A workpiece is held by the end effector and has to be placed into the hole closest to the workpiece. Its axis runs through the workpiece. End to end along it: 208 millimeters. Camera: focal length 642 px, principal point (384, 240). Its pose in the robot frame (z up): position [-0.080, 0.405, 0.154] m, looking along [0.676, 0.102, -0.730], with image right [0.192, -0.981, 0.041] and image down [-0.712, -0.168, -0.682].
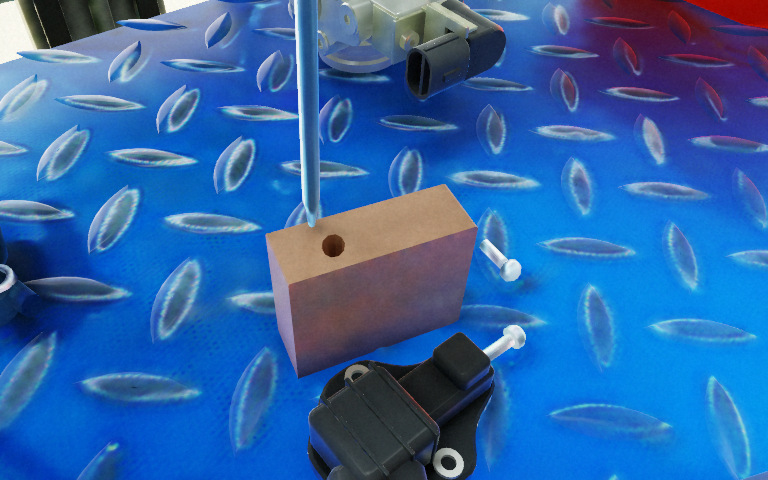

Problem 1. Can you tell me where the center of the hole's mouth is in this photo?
(333, 245)
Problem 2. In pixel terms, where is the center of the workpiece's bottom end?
(312, 223)
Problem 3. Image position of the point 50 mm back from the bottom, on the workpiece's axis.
(301, 38)
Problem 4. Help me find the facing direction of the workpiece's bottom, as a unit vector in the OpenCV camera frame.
[-0.04, 0.69, 0.73]
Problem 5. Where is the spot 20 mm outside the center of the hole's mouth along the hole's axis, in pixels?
(331, 183)
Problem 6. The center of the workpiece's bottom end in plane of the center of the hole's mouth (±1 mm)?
Yes
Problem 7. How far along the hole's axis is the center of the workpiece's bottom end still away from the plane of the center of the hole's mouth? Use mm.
0.1 mm
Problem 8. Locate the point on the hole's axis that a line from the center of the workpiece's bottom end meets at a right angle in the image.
(333, 245)
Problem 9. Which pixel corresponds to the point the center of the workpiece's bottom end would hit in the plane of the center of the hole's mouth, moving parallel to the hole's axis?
(312, 224)
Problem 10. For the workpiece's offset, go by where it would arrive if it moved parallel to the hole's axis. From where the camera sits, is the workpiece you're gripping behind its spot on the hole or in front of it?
Behind
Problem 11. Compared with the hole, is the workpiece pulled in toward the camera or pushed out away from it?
Pushed out
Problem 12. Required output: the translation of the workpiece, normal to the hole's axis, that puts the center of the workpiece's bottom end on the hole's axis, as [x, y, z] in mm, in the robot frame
[-5.7, -6.8, 0.0]
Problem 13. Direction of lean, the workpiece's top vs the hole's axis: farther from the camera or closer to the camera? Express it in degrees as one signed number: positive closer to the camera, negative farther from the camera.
0
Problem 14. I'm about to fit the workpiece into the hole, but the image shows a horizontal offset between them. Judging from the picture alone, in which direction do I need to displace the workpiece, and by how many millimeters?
Right, 4.9 mm.
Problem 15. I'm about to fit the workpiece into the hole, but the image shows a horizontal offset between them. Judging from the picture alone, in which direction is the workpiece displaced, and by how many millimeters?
Left, 4.9 mm.
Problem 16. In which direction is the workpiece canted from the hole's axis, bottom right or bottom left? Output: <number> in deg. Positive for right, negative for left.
0
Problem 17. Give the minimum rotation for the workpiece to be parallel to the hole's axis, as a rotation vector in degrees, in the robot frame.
[0, 0, 0]
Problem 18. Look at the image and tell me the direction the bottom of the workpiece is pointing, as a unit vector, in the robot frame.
[-0.01, 0.00, -1.00]
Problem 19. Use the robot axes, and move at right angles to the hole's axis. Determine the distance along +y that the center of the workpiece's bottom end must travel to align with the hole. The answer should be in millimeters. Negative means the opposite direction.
-6.8
